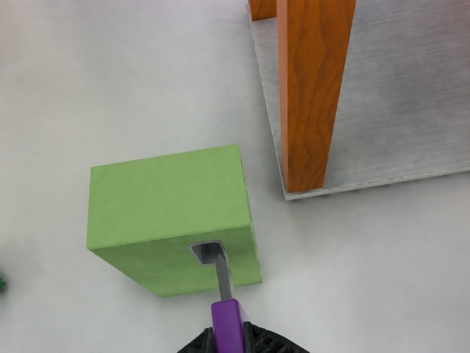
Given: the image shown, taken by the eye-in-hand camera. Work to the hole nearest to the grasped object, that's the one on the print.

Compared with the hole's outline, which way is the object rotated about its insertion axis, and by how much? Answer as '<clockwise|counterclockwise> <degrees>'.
counterclockwise 3
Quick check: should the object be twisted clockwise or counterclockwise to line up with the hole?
clockwise
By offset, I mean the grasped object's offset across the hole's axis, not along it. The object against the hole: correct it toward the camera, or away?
away
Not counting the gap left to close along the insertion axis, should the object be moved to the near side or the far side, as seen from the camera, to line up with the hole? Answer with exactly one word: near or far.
far
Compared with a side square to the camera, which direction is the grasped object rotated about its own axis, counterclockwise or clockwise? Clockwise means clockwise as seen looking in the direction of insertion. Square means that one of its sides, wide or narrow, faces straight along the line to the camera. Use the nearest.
Counterclockwise
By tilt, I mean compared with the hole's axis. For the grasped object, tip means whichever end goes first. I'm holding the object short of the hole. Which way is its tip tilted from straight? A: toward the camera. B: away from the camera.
B
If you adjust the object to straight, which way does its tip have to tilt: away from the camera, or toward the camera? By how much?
Toward the camera, 5 degrees
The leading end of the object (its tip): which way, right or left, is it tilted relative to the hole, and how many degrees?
Left, 3°
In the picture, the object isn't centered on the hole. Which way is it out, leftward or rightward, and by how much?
Rightward, 4.1 mm
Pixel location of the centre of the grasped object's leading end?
(221, 257)
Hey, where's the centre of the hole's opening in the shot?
(210, 254)
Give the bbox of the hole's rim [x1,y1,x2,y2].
[189, 241, 227, 265]
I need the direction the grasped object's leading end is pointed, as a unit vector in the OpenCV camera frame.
[-0.17, -0.82, 0.54]
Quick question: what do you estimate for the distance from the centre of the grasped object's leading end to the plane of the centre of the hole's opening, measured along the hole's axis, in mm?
2.3
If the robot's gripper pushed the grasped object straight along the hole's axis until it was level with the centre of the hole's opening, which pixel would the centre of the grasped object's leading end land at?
(221, 250)
